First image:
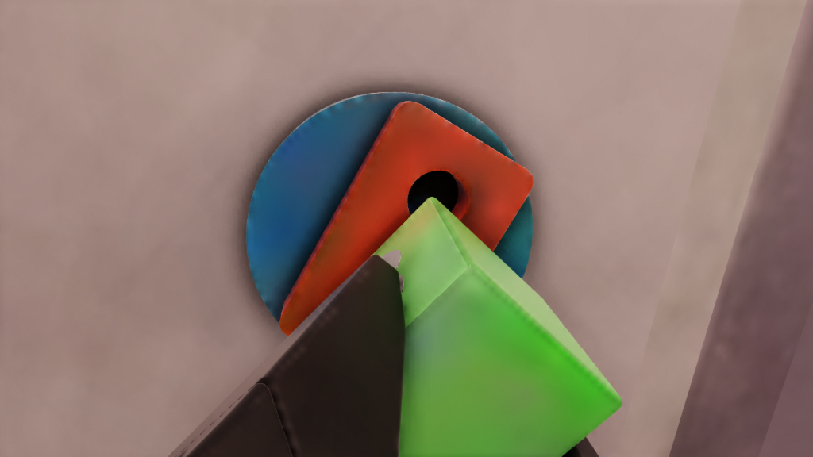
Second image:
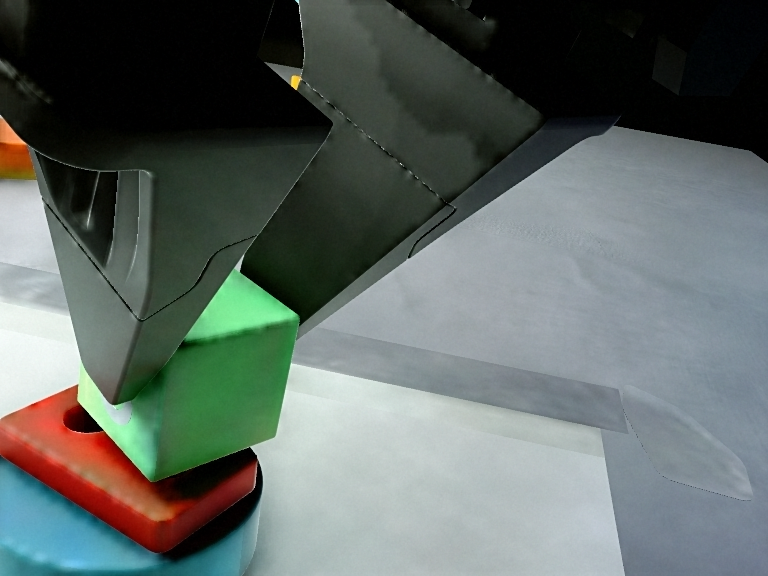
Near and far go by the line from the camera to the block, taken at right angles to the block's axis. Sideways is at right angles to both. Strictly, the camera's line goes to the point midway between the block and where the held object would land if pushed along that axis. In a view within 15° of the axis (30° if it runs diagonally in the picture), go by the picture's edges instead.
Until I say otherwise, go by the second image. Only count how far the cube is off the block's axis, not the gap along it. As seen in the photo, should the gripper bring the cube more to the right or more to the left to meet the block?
It should bring it more to the left.

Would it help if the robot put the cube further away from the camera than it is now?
No

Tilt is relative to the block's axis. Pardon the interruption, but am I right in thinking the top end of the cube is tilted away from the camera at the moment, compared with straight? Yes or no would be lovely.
No

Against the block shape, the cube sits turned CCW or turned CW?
CW

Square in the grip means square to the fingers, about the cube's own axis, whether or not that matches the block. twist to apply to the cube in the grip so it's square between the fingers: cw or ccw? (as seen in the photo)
ccw

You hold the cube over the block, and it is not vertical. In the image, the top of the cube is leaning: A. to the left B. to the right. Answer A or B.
B

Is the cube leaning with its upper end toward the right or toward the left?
Its upper end is leaning toward the right.
